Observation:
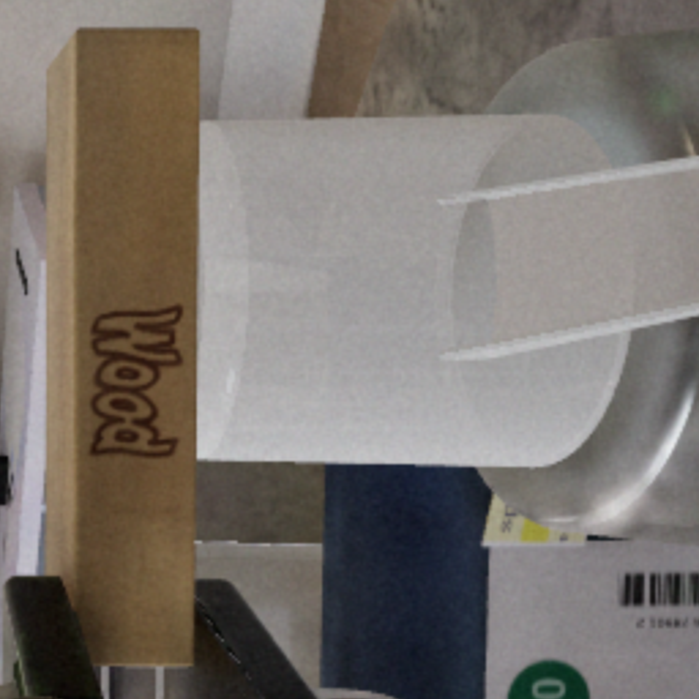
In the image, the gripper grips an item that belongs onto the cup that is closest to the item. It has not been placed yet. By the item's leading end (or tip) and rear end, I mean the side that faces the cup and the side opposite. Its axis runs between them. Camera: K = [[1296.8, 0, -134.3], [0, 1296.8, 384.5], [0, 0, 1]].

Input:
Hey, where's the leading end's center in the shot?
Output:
(173, 348)
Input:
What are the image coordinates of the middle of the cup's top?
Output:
(166, 291)
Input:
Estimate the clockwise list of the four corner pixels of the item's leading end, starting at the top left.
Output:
(153, 67), (201, 26), (195, 668), (149, 618)
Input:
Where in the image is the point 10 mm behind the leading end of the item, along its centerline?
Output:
(93, 349)
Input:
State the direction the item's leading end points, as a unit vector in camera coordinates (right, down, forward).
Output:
[1.00, -0.01, 0.00]
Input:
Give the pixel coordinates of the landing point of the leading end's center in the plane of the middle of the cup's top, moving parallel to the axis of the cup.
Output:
(184, 348)
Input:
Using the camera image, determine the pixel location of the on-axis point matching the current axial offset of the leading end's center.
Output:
(156, 291)
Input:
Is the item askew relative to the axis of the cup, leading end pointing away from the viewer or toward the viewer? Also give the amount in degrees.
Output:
1° toward
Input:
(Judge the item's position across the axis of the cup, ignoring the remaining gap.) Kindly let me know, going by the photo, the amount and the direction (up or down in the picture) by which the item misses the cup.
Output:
Down, 7.4 mm
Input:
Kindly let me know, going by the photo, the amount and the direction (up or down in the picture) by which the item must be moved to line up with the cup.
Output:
Up, 7.4 mm
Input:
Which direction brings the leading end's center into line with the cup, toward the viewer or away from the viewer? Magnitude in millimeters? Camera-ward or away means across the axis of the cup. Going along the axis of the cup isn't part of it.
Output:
9.5 mm away
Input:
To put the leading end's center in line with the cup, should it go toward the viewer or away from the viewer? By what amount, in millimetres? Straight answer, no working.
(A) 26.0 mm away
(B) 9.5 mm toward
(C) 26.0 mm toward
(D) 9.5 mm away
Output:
D
